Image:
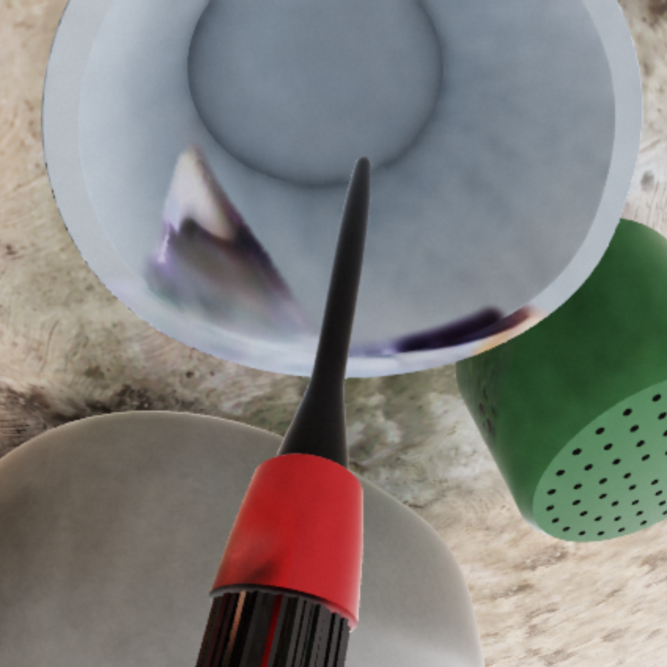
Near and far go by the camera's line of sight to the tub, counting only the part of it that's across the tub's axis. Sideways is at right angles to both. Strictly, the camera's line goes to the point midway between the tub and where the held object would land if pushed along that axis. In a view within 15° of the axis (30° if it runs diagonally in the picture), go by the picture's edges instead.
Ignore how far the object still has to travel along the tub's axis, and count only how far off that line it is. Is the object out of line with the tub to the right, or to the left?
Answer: left

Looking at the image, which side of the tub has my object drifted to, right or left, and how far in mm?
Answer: Left, 1.1 mm

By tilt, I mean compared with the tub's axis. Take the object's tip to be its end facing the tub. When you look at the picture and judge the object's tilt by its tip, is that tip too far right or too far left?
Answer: The tip is too far right.

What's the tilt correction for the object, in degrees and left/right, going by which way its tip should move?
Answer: 15° left

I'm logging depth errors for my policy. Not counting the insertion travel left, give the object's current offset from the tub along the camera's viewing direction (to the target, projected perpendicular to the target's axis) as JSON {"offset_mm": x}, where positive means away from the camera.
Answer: {"offset_mm": -1.1}

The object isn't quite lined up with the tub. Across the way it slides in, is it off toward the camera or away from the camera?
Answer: toward
